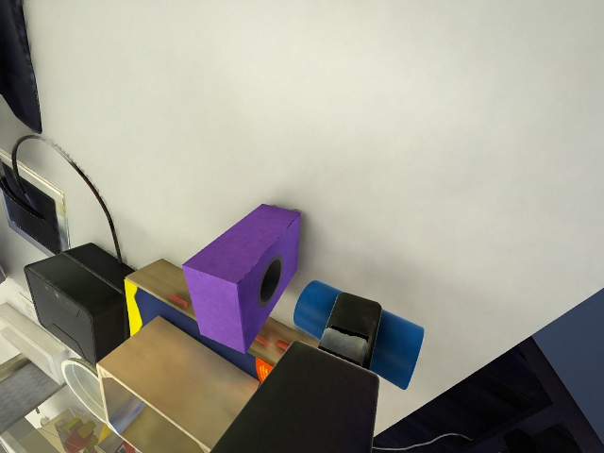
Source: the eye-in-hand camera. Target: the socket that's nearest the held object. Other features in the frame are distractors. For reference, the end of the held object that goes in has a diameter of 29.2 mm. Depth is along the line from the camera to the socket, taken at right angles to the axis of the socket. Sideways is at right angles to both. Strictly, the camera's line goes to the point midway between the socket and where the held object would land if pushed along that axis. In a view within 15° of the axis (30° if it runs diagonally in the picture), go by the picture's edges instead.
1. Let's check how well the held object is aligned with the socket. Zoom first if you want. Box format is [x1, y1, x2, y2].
[120, 123, 450, 453]
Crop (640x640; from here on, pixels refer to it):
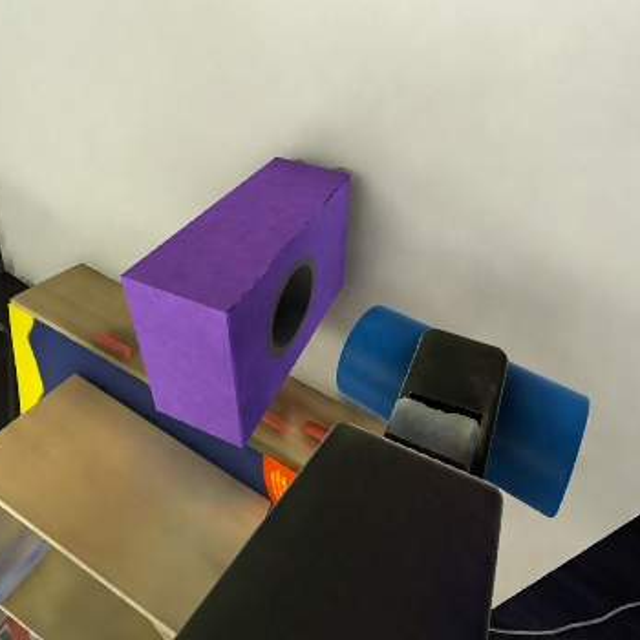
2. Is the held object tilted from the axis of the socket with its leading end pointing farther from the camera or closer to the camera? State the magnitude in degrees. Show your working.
If it were straight, the held object would be seen about 80° from end-on
It's seen about 68° from end-on
Its rear end leans 80 - 68 = 12° closer to the camera, so its leading end points farther from the camera
Answer: Farther, 12°
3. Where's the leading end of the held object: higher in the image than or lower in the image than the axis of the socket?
Lower
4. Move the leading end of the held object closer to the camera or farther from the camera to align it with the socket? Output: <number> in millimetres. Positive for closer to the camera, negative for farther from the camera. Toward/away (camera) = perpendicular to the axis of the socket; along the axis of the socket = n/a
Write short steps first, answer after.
Leading end at [362, 347], socket at [293, 305]
Gap along the axis ≈ 32.8 mm
Pushed straight in, it lands at [268, 315]
Its miss has a component of 20.3 px closer to the camera
Scale that way ≈ 1.03 px/mm
Offset = 20.3 / 1.03 = 19.7 mm
Answer: -19.7
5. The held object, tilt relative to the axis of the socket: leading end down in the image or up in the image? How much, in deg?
Up, 7°
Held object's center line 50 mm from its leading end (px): [529, 434]
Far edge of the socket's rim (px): [306, 310]
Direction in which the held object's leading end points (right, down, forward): [-0.82, -0.27, 0.49]
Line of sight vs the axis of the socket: 70°
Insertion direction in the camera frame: [-0.93, -0.23, 0.28]
